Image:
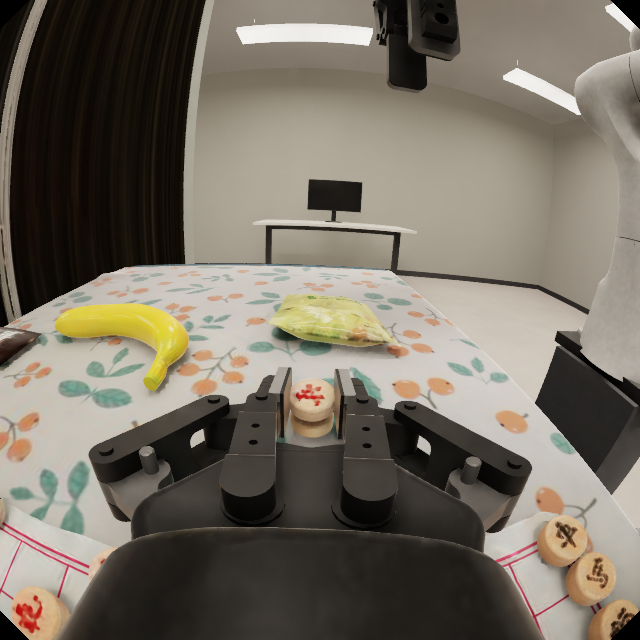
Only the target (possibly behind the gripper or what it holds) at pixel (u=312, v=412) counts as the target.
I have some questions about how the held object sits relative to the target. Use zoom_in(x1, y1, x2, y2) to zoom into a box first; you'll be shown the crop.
zoom_in(250, 370, 350, 470)
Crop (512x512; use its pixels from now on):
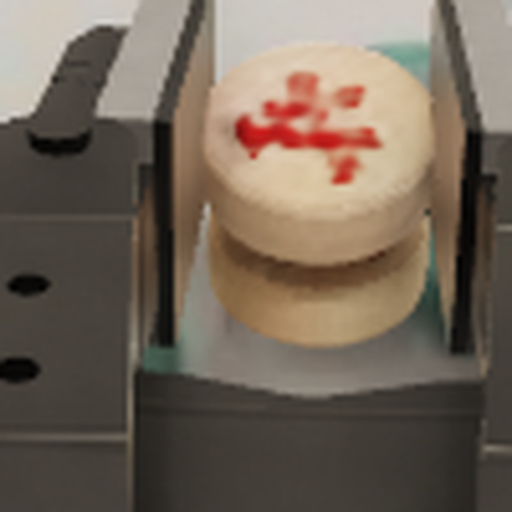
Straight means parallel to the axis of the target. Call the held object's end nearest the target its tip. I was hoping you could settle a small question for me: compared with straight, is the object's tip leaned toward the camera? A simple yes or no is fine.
No
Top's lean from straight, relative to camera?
10.2° toward the camera.
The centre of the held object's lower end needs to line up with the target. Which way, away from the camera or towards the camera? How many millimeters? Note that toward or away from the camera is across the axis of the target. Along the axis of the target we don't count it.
5.0 mm away
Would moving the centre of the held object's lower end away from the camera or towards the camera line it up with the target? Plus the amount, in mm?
5.0 mm away
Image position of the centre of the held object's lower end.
(318, 180)
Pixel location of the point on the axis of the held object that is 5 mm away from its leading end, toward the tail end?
(319, 148)
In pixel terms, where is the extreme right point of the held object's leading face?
(436, 184)
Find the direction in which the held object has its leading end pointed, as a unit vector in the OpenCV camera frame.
[-0.03, 0.85, 0.52]
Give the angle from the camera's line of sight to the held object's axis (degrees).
42.2
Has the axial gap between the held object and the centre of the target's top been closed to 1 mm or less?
No
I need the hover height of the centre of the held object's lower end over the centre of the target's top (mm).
8.8
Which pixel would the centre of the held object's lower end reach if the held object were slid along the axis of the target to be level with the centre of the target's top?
(315, 244)
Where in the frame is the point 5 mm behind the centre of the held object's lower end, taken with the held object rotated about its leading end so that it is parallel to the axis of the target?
(320, 143)
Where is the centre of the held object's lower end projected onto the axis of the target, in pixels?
(321, 153)
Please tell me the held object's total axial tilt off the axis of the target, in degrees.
10.3
